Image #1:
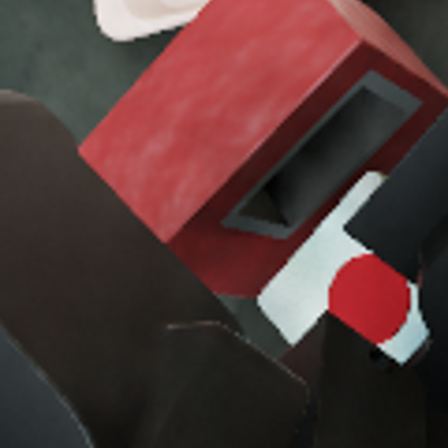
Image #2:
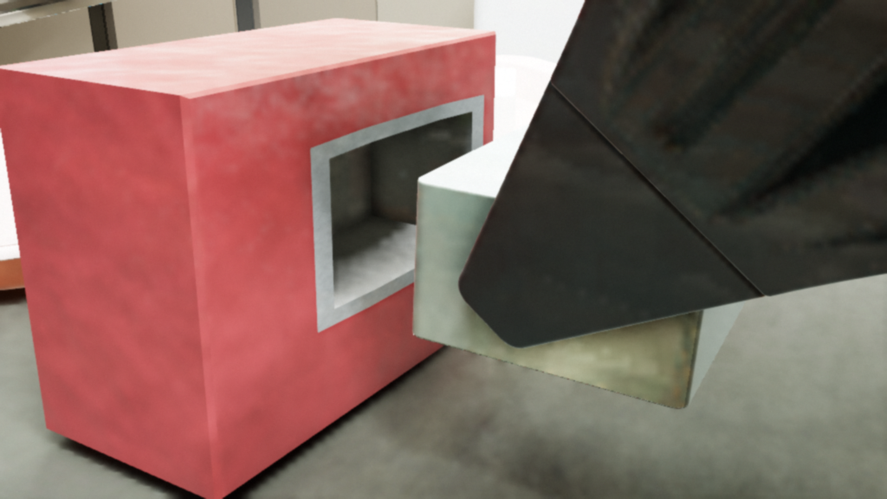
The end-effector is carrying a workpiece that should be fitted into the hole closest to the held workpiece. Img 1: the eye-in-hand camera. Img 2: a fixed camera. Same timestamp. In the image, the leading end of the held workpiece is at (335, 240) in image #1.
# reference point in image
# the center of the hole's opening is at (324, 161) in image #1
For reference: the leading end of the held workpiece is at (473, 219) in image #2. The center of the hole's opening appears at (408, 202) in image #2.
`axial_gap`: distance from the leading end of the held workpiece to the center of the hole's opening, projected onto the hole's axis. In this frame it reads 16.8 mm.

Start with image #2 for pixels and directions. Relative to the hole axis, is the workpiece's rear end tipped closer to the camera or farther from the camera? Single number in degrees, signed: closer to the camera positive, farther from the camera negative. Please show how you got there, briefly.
Leading end at (473, 219)
10 mm back along its center line: (537, 232)
If it were straight, that would be at (535, 231)
The difference has a component of 2.7 px farther from the camera
At about 2.97 px/mm, that's 2.7 / 2.97 = 0.9 mm
Its rear end leans asin(0.9 / 10) = 5° that way, so its leading end points closer to the camera
So: -5
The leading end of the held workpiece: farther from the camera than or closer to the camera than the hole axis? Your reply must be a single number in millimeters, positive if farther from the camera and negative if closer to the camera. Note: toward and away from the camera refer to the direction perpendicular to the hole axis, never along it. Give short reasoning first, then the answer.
Image #2: leading end at (473, 219), hole at (408, 202)
Image #1: leading end at (335, 240), hole at (324, 161)
Let g be the gap along the axis, d the offset away from image #2's camera, and s the offset downward in image #2
s ≈ 0.6 mm
In image #2 it looks 9.7 mm out along the axis: 0.84 g + 0.54 d = 9.7
In image #1 it looks -8.5 mm across the axis (right is positive): 1.0 d - 0.08 s = -8.5
Solving: g = 17.0 mm, d = -8.5 mm
So: -8.5
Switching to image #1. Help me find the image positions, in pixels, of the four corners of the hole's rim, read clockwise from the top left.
(361, 85), (408, 112), (292, 228), (235, 213)
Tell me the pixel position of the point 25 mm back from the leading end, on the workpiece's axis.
(410, 322)
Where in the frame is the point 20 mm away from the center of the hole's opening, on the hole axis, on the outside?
(374, 226)
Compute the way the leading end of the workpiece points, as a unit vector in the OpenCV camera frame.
[-0.62, -0.62, 0.48]
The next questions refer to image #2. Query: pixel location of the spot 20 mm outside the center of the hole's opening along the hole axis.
(518, 224)
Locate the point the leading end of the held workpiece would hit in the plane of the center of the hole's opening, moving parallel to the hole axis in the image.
(379, 200)
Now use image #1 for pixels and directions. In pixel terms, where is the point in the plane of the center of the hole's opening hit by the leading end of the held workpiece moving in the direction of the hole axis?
(294, 184)
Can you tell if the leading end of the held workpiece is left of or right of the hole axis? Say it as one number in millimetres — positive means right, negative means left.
-8.5
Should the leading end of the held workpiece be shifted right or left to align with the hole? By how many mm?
right, 8.5 mm
